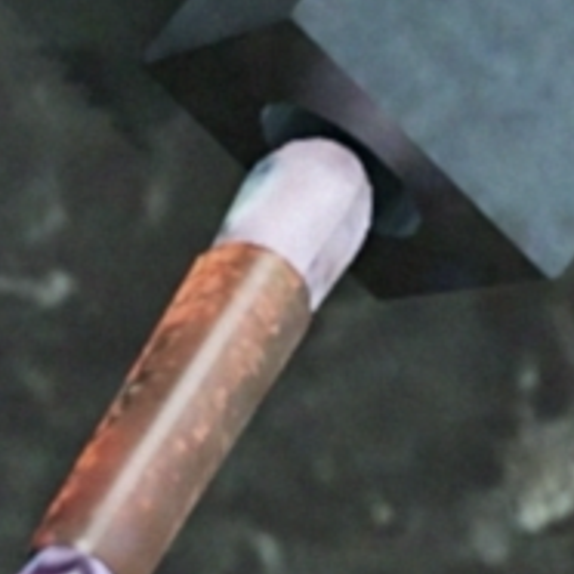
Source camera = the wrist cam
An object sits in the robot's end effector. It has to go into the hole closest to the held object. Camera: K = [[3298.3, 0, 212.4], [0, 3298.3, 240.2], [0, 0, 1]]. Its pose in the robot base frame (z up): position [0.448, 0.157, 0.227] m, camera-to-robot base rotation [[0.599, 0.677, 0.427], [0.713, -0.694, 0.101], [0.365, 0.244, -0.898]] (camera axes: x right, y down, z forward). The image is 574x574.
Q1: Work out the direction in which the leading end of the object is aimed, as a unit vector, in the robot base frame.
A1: [0.12, 0.76, -0.63]

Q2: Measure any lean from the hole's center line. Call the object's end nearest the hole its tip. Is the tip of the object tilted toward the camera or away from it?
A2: away

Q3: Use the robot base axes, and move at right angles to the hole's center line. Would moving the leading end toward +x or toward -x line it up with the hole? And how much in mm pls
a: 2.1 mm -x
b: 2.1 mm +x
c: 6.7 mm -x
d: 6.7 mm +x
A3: b

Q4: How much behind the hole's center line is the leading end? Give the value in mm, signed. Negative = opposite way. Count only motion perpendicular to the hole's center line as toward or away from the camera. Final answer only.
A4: -3.1

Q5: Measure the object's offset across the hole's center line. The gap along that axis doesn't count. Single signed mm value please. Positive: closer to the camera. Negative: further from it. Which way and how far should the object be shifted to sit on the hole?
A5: -3.1

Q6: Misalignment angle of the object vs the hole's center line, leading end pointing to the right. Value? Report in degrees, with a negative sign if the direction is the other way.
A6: -5

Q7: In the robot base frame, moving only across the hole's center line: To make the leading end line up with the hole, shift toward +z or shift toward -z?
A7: -z

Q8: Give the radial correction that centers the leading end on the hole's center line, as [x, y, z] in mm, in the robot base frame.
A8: [2.1, -0.6, -2.3]

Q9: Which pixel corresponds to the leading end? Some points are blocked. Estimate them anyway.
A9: (334, 160)

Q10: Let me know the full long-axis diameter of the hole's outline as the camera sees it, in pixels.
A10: 195 px

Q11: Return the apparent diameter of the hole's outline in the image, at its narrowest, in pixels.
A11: 72 px

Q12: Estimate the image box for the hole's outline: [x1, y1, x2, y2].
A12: [262, 104, 418, 236]

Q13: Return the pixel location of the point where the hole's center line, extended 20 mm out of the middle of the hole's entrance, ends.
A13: (181, 368)

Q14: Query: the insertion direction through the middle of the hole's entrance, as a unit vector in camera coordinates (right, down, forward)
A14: [0.59, -0.73, 0.33]

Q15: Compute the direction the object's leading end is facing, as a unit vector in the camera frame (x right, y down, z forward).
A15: [0.39, -0.60, 0.70]

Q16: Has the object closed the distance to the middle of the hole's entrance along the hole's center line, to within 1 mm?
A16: yes

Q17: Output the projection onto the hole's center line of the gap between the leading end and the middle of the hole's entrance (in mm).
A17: 0.8 mm

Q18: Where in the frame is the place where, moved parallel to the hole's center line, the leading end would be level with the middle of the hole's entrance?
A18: (341, 152)

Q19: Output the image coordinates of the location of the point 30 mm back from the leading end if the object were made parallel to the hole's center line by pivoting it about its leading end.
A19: (91, 465)
